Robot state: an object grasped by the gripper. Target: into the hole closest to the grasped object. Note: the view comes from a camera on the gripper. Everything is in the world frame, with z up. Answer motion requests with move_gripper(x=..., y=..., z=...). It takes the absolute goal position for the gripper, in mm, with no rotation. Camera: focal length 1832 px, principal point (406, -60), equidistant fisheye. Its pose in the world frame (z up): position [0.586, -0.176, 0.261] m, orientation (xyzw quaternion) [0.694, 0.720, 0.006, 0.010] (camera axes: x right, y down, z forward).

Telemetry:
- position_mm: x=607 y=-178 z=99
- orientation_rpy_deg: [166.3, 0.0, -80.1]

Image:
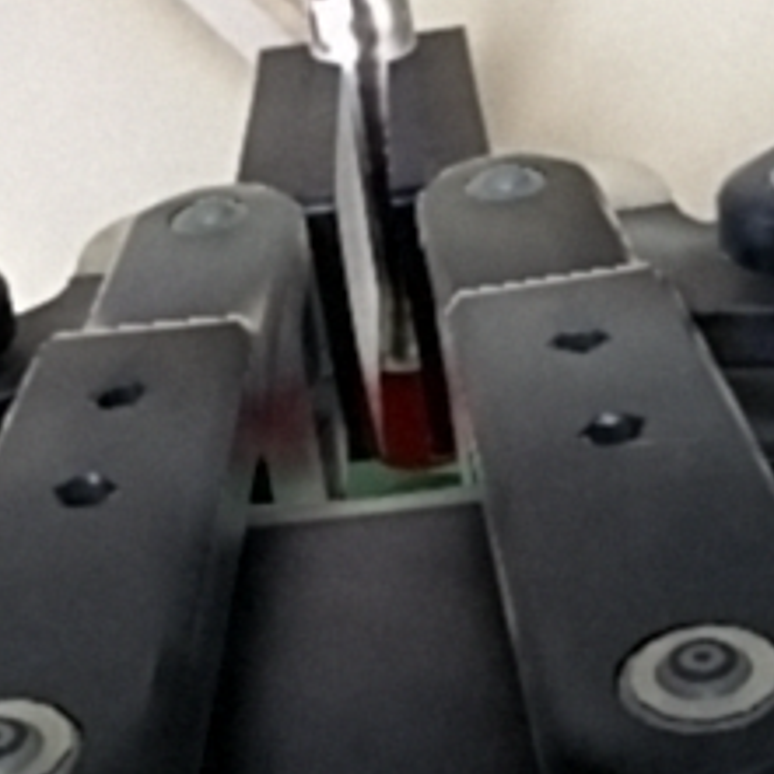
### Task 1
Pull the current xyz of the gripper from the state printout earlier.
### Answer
x=607 y=-178 z=99
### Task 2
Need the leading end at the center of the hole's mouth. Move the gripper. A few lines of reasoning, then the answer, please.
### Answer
Now at x=607 y=-178 z=99
Move by x=5 y=1 z=2
x: 607 + 5 = 612
y: -178 + 1 = -177
z: 99 + 2 = 101
Answer: move_gripper(x=612, y=-177, z=101)
